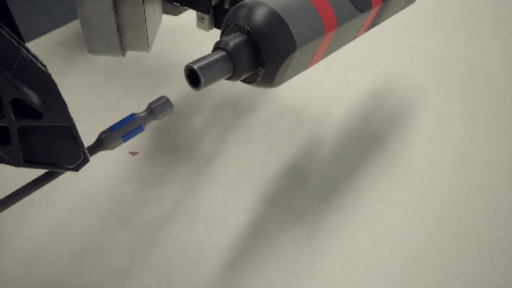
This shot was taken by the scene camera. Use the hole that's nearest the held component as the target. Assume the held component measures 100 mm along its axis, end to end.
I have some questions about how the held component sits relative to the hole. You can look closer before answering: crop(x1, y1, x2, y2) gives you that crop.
crop(110, 20, 250, 160)
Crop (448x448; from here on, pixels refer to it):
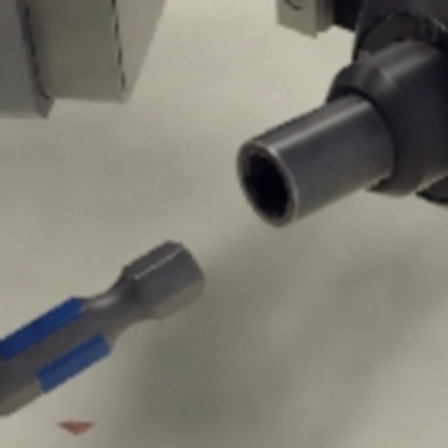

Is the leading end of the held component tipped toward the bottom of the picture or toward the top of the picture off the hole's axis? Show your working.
Leading end at (193, 263)
20 mm back along its center line: (33, 360)
If it were straight, that would be at (35, 343)
The difference has a component of 15.9 px toward the bottom of the picture
At about 9.84 px/mm, that's 15.9 / 9.84 = 1.6 mm
Its back end leans asin(1.6 / 20) = 5° that way, so its leading end points toward the top of the picture
Answer: up

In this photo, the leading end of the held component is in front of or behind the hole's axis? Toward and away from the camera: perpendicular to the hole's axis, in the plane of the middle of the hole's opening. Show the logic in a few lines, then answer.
Leading end at (193, 263), hole at (265, 186)
Gap along the axis ≈ 7.6 mm
Pushed straight in, it lands at (246, 236)
Its miss has a component of 40.3 px away from the viewer
Scale that way ≈ 4.65 px/mm
Offset = 40.3 / 4.65 = 8.7 mm
Answer: behind

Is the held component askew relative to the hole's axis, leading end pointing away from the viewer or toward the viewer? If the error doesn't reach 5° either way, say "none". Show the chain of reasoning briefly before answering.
If it were straight, the held component would be seen about 63° from end-on
It's seen about 81° from end-on
Its back end leans 81 - 63 = 18° away from the viewer, so its leading end points toward the viewer
Answer: toward

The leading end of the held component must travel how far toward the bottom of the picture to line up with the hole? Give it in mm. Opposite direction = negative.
-3.9

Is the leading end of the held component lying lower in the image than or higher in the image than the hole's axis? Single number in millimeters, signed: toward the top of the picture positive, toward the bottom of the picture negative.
-3.9

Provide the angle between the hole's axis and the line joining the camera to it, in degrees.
58

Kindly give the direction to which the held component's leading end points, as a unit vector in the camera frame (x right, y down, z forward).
[0.78, -0.55, 0.29]

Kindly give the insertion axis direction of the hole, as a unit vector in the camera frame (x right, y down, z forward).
[0.66, -0.48, 0.58]
